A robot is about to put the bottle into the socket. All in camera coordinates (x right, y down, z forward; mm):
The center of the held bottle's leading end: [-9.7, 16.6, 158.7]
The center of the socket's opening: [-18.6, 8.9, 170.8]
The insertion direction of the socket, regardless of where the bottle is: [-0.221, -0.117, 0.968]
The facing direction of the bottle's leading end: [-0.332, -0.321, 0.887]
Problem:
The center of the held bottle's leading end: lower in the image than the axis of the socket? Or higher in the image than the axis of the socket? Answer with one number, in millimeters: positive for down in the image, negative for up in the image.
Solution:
6.2
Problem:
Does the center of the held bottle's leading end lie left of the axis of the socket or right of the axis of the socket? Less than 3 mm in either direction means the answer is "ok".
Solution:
right
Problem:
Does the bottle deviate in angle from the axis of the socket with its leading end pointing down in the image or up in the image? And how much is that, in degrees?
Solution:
up, 12°
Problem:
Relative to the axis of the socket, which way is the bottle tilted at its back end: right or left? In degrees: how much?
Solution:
right, 7°
